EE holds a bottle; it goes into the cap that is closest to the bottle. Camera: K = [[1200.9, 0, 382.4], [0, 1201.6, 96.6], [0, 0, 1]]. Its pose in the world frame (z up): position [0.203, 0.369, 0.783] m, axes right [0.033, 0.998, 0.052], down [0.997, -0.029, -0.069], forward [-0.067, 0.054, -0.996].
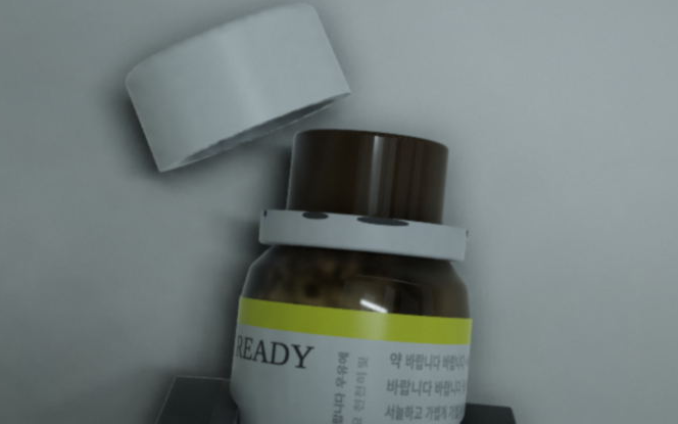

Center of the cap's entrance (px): (256, 132)
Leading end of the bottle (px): (371, 140)
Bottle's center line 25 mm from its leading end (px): (349, 381)
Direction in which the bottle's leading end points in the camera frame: [0.09, -0.98, 0.15]
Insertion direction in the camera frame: [-0.38, -0.92, 0.04]
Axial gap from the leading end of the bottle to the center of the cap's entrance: 5.4 mm
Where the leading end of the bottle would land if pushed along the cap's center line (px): (352, 92)
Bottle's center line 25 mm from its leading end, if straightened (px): (463, 361)
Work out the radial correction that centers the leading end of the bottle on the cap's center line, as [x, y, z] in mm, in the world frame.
[3.9, -10.2, -0.2]
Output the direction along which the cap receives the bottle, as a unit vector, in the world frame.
[-0.94, -0.35, 0.00]
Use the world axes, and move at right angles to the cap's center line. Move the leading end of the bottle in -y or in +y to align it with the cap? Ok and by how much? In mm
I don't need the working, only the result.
-y, 10.2 mm
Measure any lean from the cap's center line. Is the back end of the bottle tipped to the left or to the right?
left
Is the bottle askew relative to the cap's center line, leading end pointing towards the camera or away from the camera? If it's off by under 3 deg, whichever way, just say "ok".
Away
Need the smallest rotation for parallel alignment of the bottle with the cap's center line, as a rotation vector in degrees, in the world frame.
[-2, 4, 28]
